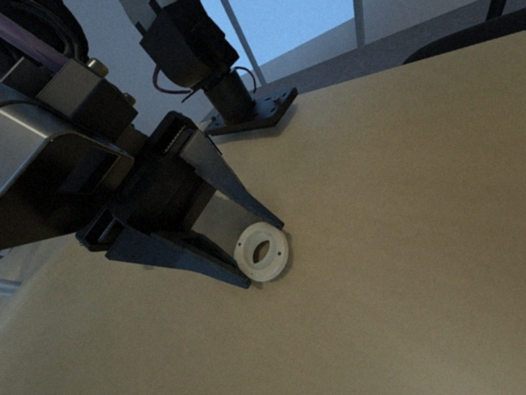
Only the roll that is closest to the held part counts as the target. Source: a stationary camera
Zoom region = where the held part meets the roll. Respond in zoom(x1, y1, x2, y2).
zoom(210, 200, 340, 330)
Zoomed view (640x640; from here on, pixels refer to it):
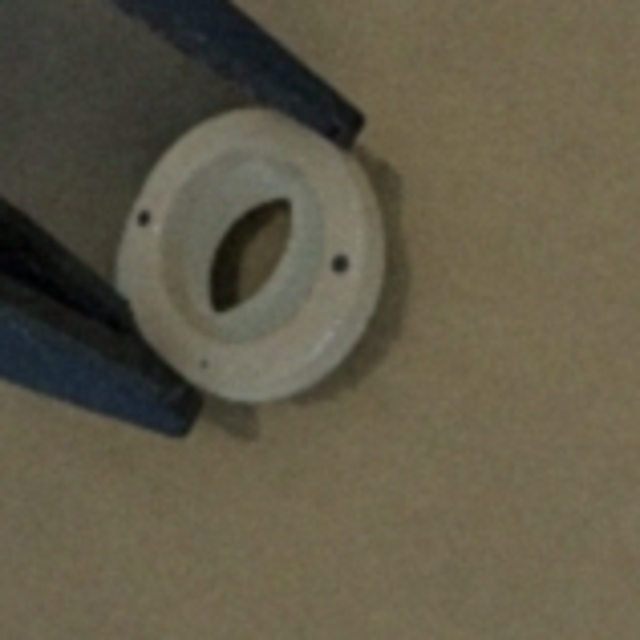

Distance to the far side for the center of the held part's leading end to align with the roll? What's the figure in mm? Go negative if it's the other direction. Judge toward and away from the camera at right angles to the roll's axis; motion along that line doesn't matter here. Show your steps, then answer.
Leading end at [261, 248], roll at [221, 231]
Gap along the axis ≈ 5.2 mm
Pushed straight on, it lands at [278, 260]
Its miss has a component of 63.6 px to the near side
Scale that way ≈ 5.12 px/mm
Offset = 63.6 / 5.12 = 12.4 mm
Answer: 12.4

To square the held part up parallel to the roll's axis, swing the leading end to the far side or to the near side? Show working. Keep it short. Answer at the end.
Leading end at [261, 248]
10 mm back along its center line: [228, 237]
If it were straight, that would be at [227, 223]
The difference has a component of 8.4 px to the near side
At about 5.63 px/mm, that's 8.4 / 5.63 = 1.5 mm
Its back end leans asin(1.5 / 10) = 9° that way, so its leading end points to the far side
Answer: Near side

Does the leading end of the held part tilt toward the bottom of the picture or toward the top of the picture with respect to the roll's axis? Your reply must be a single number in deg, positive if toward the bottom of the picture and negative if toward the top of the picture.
-8
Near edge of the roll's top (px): [316, 302]
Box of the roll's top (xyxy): [113, 112, 340, 373]
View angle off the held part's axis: 29 deg
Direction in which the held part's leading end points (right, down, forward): [0.46, 0.41, 0.79]
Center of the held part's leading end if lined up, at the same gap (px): [204, 219]
